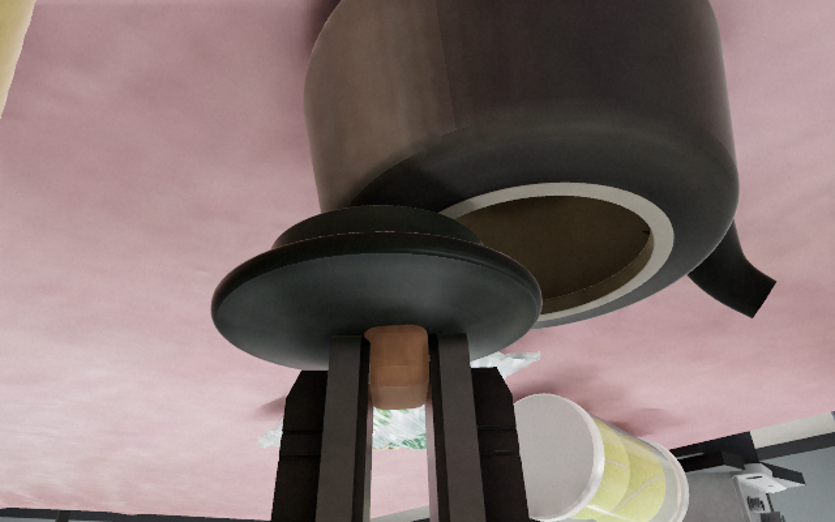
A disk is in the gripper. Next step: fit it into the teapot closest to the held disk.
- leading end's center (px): (378, 263)
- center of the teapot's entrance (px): (528, 267)
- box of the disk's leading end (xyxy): [268, 204, 485, 306]
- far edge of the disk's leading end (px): (392, 306)
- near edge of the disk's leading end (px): (359, 204)
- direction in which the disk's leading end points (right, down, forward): [-0.05, -0.88, 0.47]
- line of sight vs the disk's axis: 62 degrees
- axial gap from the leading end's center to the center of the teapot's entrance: 2 mm
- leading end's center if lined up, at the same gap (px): (530, 277)
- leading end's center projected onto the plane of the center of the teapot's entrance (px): (378, 253)
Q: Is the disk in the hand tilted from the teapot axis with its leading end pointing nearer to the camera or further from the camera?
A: nearer
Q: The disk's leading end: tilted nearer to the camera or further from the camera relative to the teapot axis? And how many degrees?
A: nearer, 2 degrees
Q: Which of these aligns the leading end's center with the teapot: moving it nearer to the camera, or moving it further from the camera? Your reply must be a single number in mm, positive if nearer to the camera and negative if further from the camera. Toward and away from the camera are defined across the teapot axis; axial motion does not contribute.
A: -11
